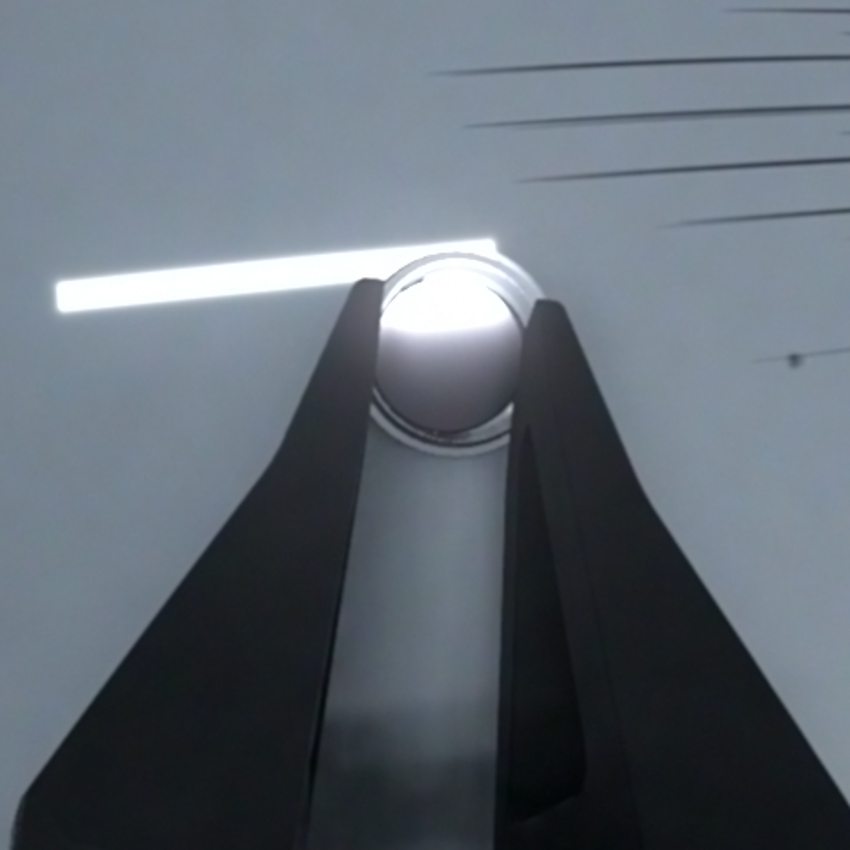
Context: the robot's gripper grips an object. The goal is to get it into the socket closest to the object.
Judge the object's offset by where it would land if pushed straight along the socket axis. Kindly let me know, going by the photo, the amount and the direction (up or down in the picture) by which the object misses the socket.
Down, 1.7 mm

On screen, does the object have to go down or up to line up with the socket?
Up

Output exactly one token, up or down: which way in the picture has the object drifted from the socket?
down

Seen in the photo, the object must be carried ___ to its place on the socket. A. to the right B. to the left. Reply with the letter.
A
